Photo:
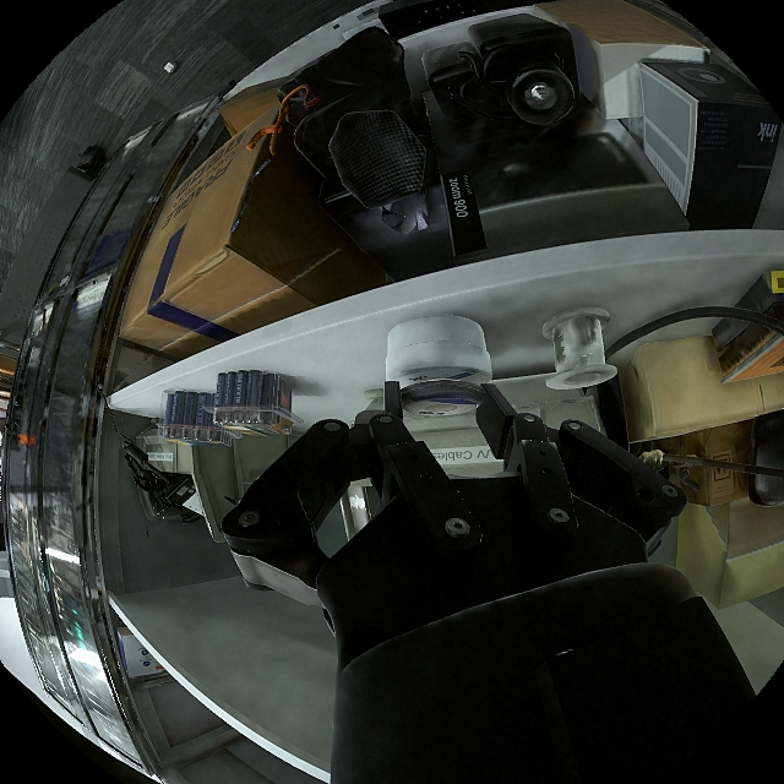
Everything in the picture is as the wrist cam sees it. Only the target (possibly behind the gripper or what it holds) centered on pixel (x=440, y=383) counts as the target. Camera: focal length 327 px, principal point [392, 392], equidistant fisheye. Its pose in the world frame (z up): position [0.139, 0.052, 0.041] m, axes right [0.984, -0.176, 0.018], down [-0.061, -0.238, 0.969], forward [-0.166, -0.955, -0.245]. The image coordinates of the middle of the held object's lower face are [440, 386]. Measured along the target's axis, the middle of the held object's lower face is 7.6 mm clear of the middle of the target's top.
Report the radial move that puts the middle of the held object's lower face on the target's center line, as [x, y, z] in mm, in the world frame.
[-0.3, -20.7, 0.0]
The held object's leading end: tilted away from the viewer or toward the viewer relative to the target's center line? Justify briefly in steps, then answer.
If it were straight, the held object would be seen about 75° from end-on
It's seen about 73° from end-on
Its back end leans 75 - 73 = 2° toward the viewer, so its leading end points away from the viewer
Final answer: away
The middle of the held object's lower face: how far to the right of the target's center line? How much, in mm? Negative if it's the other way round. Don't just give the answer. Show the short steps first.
Leading end at [440, 386], target at [440, 383]
Gap along the axis ≈ 7.6 mm
Pushed straight on, it lands at [439, 372]
Its miss has a component of 0.3 px to the left
Scale that way ≈ 1.9 px/mm
Offset = 0.3 / 1.9 = 0.2 mm
Final answer: -0.2
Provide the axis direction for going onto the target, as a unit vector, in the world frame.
[0.00, 0.00, -1.00]
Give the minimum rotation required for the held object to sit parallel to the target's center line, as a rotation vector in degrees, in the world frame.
[2, 1, 0]
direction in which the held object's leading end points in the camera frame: [0.00, -0.96, 0.28]
